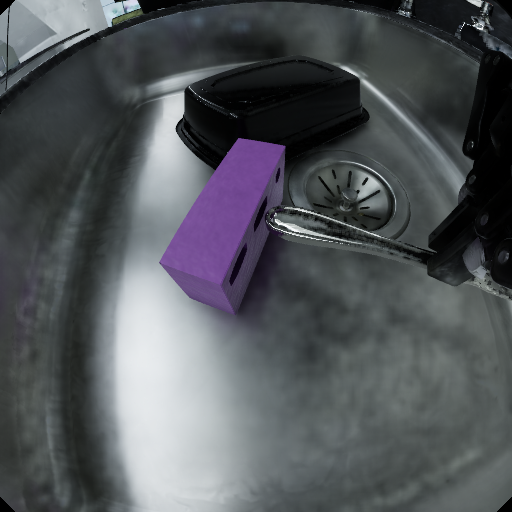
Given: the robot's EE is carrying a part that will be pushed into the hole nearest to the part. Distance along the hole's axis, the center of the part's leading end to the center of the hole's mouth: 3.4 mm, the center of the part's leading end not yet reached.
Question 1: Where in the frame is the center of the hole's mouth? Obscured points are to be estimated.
[260, 213]

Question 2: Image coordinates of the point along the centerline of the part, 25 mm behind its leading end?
[309, 226]

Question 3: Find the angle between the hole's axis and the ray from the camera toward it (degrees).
77.0

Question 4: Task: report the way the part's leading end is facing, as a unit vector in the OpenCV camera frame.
[-0.90, -0.26, 0.34]

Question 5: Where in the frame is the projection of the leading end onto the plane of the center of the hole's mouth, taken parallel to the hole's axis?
[260, 215]

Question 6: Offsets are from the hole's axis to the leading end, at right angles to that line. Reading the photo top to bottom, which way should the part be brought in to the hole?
Toward the top

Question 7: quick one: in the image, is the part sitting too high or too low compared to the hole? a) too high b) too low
b

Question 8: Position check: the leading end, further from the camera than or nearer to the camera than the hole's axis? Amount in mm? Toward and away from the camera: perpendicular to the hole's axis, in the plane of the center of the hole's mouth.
Unclear from this view: somewhere between 6.0 mm nearer and 5.0 mm further. A closer look or another angle would help.

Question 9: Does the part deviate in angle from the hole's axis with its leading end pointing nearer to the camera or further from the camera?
further

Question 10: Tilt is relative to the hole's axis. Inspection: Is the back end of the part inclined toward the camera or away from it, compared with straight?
The back end is inclined 8.1° toward the camera.
